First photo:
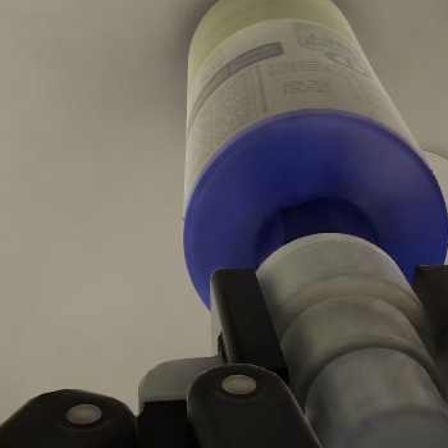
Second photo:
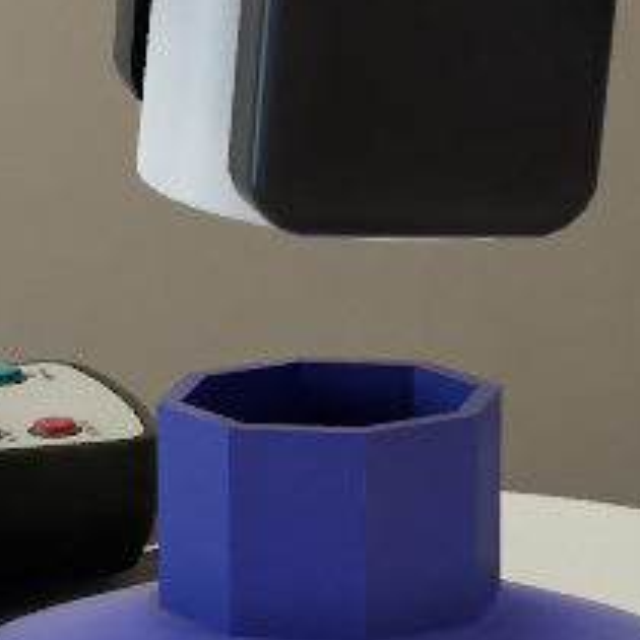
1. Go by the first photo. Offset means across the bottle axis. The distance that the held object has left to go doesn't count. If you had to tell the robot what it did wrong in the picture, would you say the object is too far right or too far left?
I'd say it's too far left.
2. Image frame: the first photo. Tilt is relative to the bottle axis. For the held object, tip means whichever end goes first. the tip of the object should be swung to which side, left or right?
right
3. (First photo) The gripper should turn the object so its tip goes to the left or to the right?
So the tip goes to the right.
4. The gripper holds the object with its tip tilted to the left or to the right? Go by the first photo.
The tip is tilted to the left.
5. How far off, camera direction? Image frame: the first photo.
2.4 mm too close to the camera.
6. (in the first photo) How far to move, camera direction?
2.4 mm away from the camera.
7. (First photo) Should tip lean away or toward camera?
toward
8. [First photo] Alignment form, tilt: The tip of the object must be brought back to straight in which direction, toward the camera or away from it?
The tip must be brought back 5° toward the camera.
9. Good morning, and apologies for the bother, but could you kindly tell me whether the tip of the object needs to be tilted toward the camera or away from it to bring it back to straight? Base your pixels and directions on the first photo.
Toward
